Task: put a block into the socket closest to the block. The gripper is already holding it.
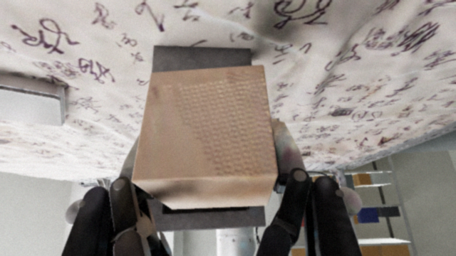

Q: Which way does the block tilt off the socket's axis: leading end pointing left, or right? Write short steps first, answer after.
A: Leading end at (218, 162)
50 mm back along its center line: (208, 125)
If it were straight, that would be at (225, 142)
The difference has a component of 17.9 px left
At about 2.06 px/mm, that's 17.9 / 2.06 = 8.7 mm
Its back end leans asin(8.7 / 50) = 10° that way, so its leading end points right
=> Right

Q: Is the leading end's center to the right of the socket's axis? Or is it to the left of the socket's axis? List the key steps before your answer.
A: Leading end at (218, 162), socket at (206, 169)
Gap along the axis ≈ 18.4 mm
Pushed straight in, it lands at (217, 167)
Its miss has a component of 11.1 px right
Scale that way ≈ 1.34 px/mm
Offset = 11.1 / 1.34 = 8.3 mm
=> Right

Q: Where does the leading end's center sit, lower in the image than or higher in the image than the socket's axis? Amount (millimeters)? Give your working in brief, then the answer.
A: Leading end at (218, 162), socket at (206, 169)
Gap along the axis ≈ 18.4 mm
Pushed straight in, it lands at (217, 167)
Its miss has a component of 2.2 px toward the top of the picture
Scale that way ≈ 1.34 px/mm
Offset = 2.2 / 1.34 = 1.6 mm
=> 1.6 mm higher

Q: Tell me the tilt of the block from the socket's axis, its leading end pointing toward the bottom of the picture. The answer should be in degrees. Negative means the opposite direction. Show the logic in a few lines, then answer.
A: Leading end at (218, 162)
50 mm back along its center line: (208, 125)
If it were straight, that would be at (225, 142)
The difference has a component of 17.3 px toward the top of the picture
At about 1.96 px/mm, that's 17.3 / 1.96 = 8.8 mm
Its back end leans asin(8.8 / 50) = 10° that way, so its leading end points toward the bottom of the picture
=> 10

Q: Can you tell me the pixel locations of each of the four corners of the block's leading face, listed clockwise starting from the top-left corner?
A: (178, 127), (259, 122), (267, 205), (171, 209)

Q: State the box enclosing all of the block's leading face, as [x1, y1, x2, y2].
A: [171, 122, 267, 209]

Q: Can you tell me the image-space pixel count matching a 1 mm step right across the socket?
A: 1.3

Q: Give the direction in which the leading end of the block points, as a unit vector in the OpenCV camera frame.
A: [0.07, 0.49, 0.87]

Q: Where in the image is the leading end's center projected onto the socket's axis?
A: (206, 164)

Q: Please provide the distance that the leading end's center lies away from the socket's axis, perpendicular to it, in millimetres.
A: 8.4
